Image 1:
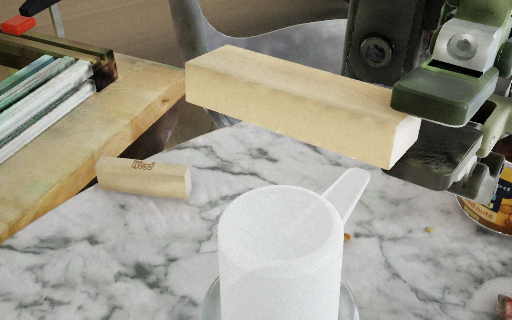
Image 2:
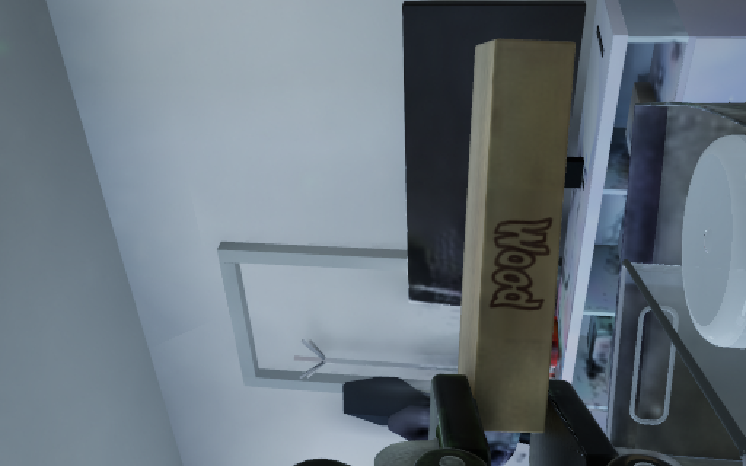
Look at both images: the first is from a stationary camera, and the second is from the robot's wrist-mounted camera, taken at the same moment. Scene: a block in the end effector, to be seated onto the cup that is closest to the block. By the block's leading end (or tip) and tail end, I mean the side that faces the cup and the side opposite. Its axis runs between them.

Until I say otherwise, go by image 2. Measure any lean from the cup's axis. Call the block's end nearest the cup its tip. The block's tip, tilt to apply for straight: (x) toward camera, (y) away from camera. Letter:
x
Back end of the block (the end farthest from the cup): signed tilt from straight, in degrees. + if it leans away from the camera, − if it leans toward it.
-9°
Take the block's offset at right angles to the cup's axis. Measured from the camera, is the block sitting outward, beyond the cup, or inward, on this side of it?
Inward
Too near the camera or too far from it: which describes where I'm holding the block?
Too near the camera.
